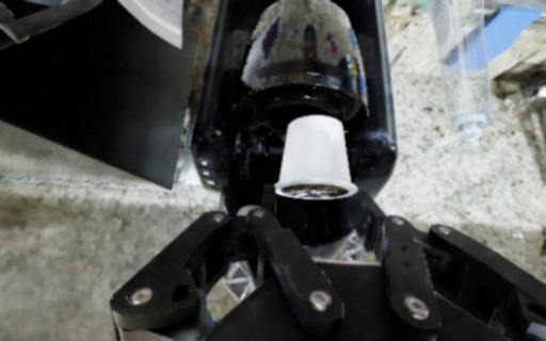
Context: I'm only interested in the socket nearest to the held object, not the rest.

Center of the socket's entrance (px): [298, 120]
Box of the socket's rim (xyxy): [265, 104, 331, 132]
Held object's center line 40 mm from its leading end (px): [314, 186]
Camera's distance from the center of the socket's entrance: 19.3 cm
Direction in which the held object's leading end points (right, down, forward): [0.05, -0.96, 0.27]
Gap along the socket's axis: 10 mm
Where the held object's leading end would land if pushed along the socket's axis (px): [315, 114]
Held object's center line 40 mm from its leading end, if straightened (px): [313, 187]
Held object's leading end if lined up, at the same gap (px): [297, 133]
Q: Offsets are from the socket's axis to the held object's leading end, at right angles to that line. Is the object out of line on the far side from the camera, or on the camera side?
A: On the camera side, 9 mm.
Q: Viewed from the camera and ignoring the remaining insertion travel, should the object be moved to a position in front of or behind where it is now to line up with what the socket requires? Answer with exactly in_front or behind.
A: behind
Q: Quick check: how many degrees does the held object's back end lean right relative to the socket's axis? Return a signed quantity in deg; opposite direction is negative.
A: 1.0
